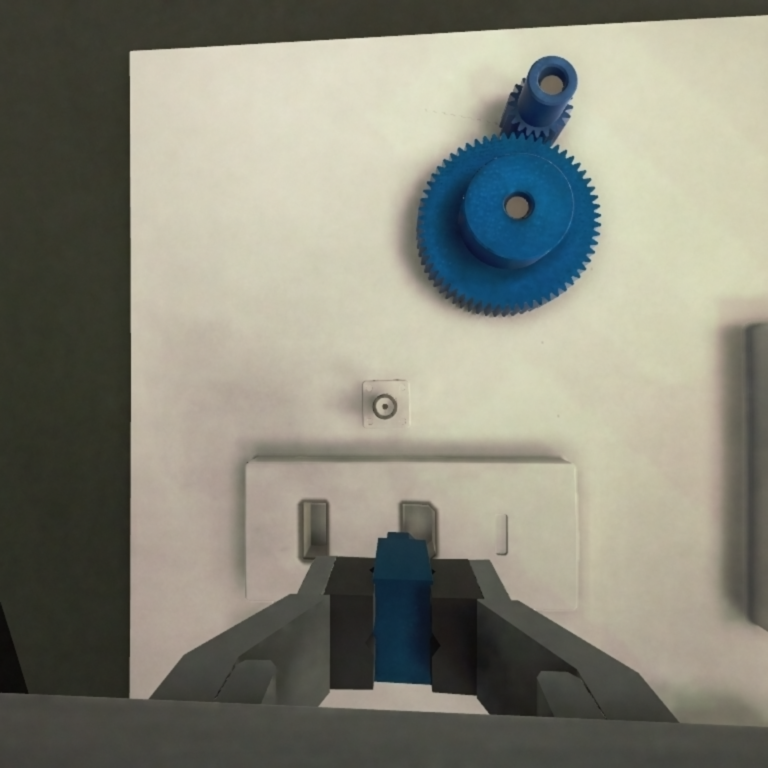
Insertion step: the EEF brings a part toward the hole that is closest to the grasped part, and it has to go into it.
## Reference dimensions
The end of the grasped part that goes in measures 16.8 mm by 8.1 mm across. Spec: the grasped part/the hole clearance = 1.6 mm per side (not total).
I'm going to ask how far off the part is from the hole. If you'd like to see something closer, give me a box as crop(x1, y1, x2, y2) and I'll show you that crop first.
crop(250, 410, 520, 680)
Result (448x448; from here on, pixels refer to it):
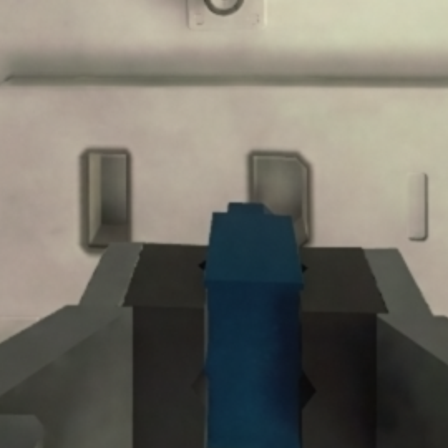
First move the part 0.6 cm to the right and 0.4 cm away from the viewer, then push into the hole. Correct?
Yes. It's already straight, so go ahead.
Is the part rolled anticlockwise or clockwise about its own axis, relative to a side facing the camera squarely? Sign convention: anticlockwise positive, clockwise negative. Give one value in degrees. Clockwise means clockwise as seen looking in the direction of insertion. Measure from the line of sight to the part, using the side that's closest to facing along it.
-1
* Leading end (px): (251, 252)
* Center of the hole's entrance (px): (280, 204)
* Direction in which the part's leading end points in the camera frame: [0.04, -0.02, 1.00]
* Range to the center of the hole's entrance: 13.1 cm
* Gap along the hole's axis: 2.6 cm
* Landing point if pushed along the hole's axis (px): (251, 188)
